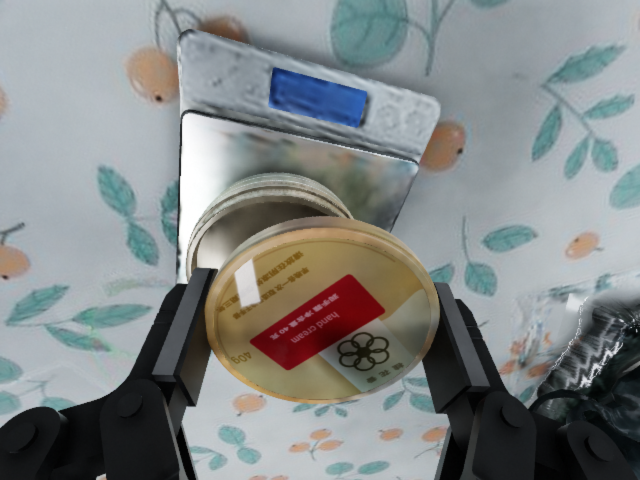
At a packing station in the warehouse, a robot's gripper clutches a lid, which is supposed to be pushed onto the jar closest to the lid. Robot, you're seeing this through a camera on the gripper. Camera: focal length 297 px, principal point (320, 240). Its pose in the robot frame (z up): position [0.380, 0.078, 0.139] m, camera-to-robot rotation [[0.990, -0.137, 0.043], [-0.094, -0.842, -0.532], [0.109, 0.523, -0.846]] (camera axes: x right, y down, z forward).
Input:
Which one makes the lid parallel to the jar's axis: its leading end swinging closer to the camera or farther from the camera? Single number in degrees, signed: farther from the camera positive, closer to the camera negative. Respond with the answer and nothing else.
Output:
-3.6
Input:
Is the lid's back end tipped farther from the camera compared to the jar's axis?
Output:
No
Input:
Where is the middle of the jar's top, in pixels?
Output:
(279, 277)
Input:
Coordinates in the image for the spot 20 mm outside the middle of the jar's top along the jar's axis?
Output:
(278, 314)
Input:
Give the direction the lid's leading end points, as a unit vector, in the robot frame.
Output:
[0.08, -0.07, -0.99]
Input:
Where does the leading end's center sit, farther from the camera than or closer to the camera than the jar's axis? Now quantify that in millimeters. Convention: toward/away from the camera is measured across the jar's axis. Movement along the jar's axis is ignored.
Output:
0 mm
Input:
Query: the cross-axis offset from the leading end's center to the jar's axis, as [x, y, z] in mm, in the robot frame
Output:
[-14.7, 0.7, 0.0]
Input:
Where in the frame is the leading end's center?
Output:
(322, 316)
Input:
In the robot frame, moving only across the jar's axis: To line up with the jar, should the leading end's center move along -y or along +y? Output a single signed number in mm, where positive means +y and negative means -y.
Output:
1
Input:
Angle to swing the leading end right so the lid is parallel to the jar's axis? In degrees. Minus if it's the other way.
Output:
-4.6
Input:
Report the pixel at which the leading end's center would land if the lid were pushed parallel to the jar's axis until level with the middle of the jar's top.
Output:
(315, 273)
